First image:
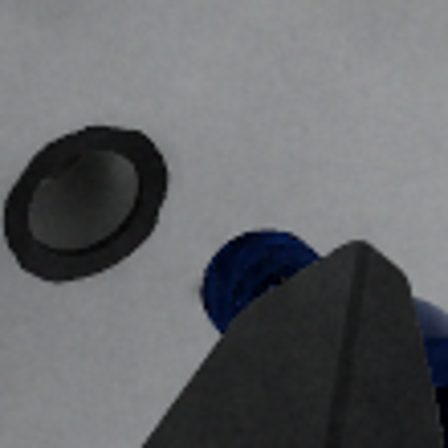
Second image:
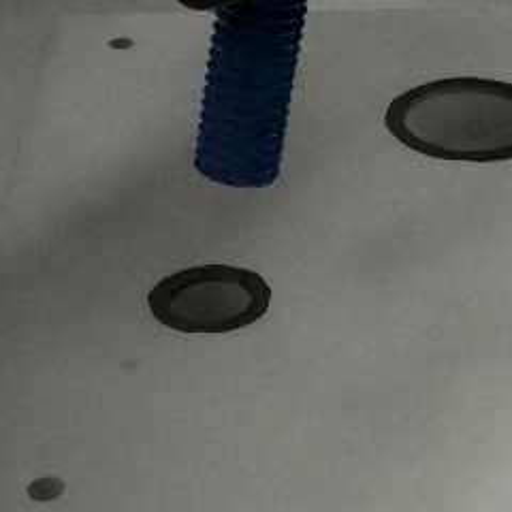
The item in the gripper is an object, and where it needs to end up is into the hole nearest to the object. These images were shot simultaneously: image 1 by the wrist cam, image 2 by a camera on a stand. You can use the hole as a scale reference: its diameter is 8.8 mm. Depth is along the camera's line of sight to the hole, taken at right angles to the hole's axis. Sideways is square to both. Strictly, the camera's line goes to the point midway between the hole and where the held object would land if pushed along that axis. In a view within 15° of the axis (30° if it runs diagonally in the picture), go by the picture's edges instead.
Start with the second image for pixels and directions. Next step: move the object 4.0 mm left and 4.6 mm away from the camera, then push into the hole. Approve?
Not yet. Swing the object's back end 14° left and 5° toward the camera, pivoting on its leading end. Then make that move, and push it straight in.
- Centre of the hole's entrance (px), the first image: [86, 204]
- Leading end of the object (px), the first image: [258, 284]
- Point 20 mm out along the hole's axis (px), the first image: [199, 356]
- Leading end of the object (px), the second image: [236, 171]
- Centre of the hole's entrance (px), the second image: [210, 297]
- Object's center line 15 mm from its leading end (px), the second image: [259, 28]
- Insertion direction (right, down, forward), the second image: [-0.06, 0.78, 0.62]
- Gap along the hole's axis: 18.2 mm
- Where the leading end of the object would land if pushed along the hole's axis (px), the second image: [250, 319]
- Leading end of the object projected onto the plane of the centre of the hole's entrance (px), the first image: [151, 150]
